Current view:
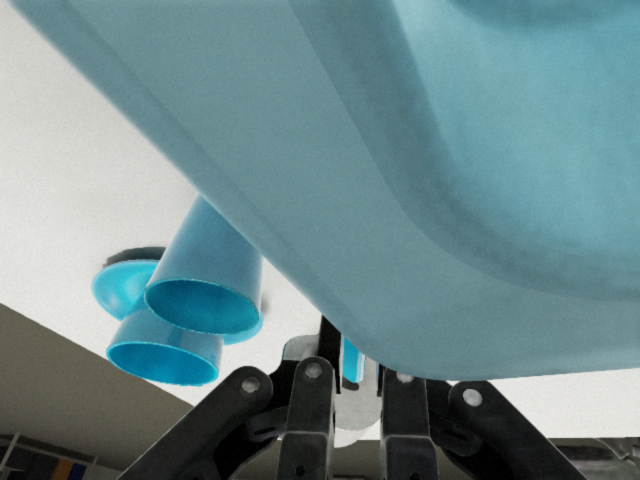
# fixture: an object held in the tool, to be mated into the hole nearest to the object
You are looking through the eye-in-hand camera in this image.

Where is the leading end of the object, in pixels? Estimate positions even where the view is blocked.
[353, 380]
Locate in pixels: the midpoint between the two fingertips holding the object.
[359, 296]
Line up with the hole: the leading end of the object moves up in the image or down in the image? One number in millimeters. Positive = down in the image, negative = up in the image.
-3
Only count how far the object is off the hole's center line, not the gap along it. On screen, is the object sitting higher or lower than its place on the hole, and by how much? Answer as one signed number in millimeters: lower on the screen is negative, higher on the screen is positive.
-3 mm
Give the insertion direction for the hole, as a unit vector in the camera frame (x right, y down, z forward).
[-0.16, 0.60, 0.78]
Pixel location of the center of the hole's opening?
[347, 383]
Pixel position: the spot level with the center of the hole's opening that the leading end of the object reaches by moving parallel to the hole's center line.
[347, 389]
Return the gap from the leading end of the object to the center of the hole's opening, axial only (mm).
15 mm
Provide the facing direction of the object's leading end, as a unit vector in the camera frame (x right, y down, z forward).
[0.04, 0.63, 0.78]
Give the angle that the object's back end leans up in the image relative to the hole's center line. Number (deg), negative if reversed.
1.2
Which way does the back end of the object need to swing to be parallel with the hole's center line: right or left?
right
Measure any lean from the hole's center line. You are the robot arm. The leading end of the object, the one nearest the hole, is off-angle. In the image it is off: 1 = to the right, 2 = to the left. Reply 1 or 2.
1
